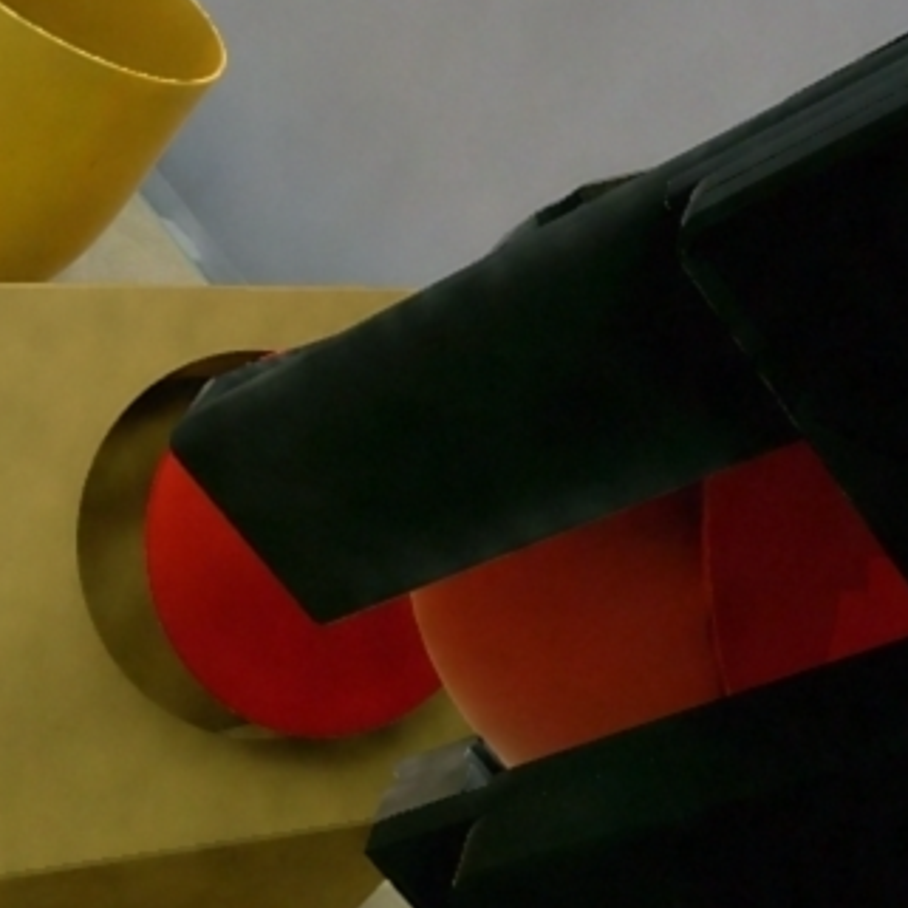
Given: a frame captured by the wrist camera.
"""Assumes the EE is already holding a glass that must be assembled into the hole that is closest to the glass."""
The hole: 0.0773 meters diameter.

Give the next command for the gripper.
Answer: Tilt the glass's rear end 4.9° toward the top of the picture, pivoting on its leading end. Move the glass 1.7 mm toward the top of the picture and 7.9 mm nearer to the camera. Then push it straight in.

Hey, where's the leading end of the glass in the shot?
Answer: (327,538)

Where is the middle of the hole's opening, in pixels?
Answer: (265,539)

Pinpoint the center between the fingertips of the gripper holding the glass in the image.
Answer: (804,452)

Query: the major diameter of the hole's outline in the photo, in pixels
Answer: 389 px

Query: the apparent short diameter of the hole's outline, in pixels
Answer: 357 px

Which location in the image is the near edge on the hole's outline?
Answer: (78,571)

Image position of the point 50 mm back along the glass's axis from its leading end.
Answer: (452,543)

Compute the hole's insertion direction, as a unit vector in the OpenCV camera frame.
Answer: [-0.42, 0.19, 0.88]

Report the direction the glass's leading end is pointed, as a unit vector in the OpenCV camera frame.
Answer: [-0.43, 0.11, 0.89]

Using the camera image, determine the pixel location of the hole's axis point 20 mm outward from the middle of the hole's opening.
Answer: (304,532)

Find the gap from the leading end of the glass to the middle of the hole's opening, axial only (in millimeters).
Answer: 12.6 mm

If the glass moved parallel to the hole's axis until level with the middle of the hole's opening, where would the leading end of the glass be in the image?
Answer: (302,542)
